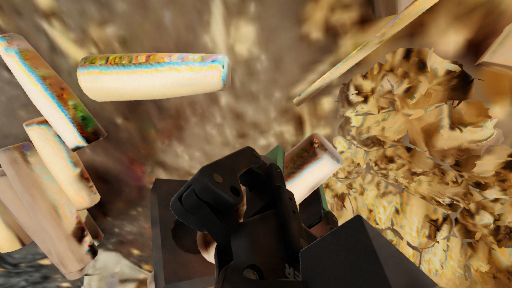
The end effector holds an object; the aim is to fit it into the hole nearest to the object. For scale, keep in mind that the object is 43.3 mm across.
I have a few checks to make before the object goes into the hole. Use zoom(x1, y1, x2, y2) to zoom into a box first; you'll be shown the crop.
zoom(120, 78, 330, 288)
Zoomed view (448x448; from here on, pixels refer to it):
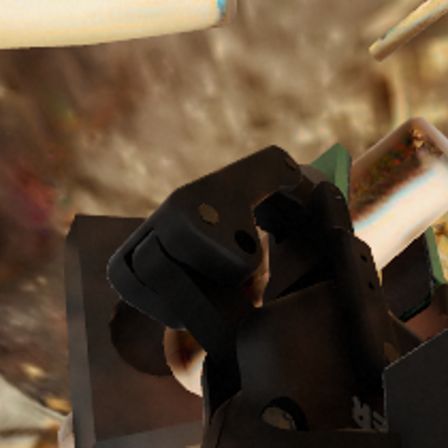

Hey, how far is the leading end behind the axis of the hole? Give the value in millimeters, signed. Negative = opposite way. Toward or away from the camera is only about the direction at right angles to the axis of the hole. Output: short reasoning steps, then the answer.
Leading end at (201, 352), hole at (159, 328)
Gap along the axis ≈ 11.2 mm
Pushed straight in, it lands at (192, 364)
Its miss has a component of 11.1 px toward the viewer
Scale that way ≈ 1.8 px/mm
Offset = 11.1 / 1.8 = 6.2 mm
=> -6.2

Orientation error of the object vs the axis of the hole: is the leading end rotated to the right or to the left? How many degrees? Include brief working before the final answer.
Leading end at (201, 352)
50 mm back along its center line: (268, 294)
If it were straight, that would be at (246, 289)
The difference has a component of 22.4 px to the right
At about 2.3 px/mm, that's 22.4 / 2.3 = 9.7 mm
Its rear end leans asin(9.7 / 50) = 11° that way, so its leading end points to the left
=> left, 11 deg

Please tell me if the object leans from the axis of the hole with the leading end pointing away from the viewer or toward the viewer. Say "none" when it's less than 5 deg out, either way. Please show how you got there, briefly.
Leading end at (201, 352)
50 mm back along its center line: (268, 294)
If it were straight, that would be at (246, 289)
The difference has a component of 10.1 px away from the viewer
At about 1.68 px/mm, that's 10.1 / 1.68 = 6.0 mm
Its rear end leans asin(6.0 / 50) = 7° that way, so its leading end points toward the viewer
=> toward
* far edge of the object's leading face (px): (217, 322)
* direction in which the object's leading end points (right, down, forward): [-0.66, 0.66, 0.35]
